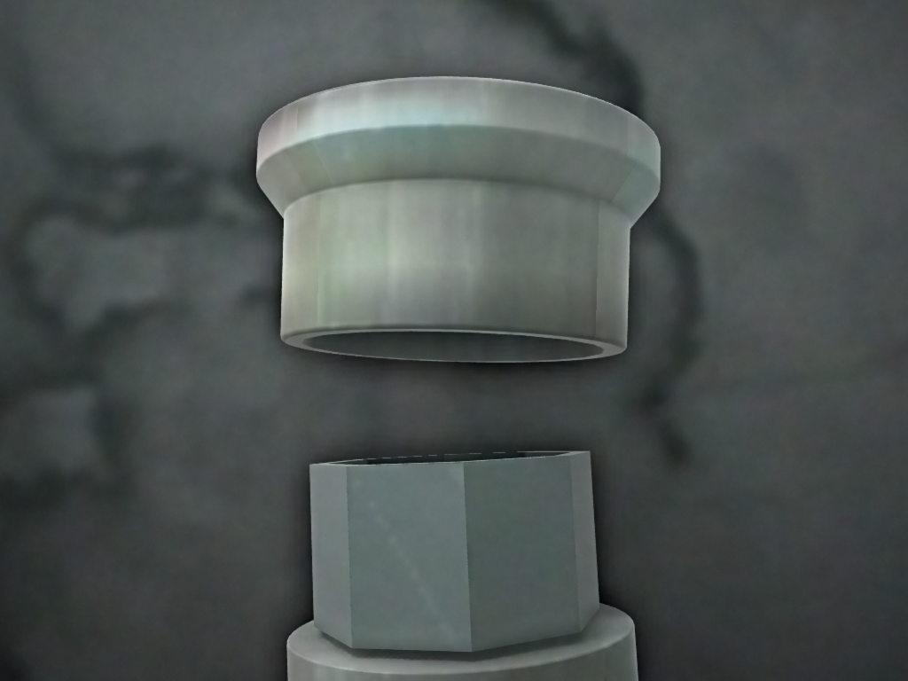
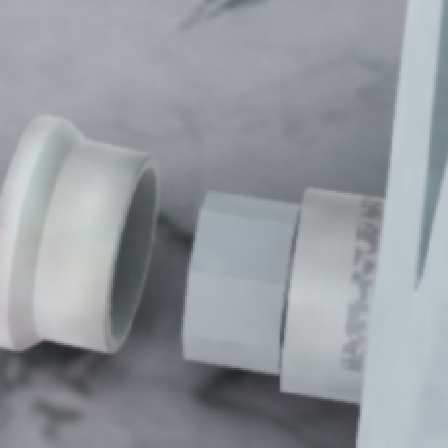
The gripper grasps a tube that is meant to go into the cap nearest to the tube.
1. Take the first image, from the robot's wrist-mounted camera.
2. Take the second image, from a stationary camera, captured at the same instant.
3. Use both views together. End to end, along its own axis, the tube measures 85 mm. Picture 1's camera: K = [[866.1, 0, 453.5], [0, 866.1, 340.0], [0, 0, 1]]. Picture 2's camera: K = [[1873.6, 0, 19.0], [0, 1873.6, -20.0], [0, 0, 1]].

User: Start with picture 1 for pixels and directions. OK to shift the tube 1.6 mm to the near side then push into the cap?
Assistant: Not yet. Tilt the tube's rear end 5° left, pivoting on its leading end. Then make that move, and guide it straight in.
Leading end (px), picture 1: [451, 456]
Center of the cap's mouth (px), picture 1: [453, 348]
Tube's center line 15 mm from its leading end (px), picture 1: [460, 637]
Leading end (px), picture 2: [196, 274]
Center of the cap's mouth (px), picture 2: [133, 253]
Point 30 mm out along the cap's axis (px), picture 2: [342, 297]
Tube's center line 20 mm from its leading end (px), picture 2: [337, 295]
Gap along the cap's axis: 9.1 mm
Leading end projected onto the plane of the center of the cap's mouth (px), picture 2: [134, 261]
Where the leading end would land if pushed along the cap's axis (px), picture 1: [454, 350]

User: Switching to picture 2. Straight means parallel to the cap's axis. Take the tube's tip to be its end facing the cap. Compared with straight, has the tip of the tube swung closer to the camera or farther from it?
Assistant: closer

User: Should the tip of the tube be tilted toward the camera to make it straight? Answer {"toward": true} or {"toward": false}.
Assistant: {"toward": false}
